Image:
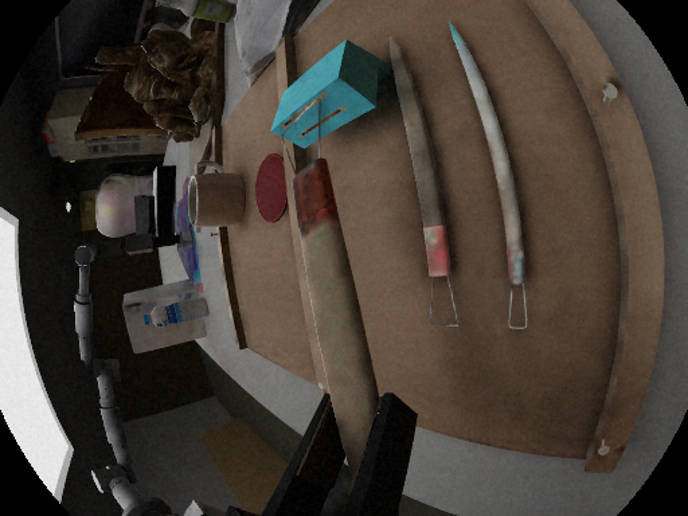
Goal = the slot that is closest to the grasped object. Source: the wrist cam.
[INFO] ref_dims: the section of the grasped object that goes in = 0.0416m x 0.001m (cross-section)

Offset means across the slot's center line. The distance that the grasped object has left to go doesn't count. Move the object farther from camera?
Yes
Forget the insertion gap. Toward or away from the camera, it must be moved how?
Away from the camera
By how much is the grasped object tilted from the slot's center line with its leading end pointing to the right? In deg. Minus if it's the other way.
-16
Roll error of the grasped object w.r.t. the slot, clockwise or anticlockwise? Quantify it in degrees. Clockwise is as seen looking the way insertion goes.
2° clockwise
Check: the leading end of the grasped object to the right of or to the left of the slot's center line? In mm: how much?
0.7 mm left
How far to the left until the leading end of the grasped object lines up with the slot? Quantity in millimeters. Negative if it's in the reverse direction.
-0.7
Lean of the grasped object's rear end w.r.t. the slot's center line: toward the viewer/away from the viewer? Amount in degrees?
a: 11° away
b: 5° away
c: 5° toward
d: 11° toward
d
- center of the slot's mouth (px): [301, 112]
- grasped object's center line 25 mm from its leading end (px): [303, 141]
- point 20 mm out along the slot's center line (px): [295, 133]
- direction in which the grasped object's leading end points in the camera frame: [-0.21, -0.94, 0.27]
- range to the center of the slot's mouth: 19.0 cm
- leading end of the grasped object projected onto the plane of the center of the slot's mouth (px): [301, 108]
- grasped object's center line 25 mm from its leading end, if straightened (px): [291, 145]
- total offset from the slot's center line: 3.3 mm
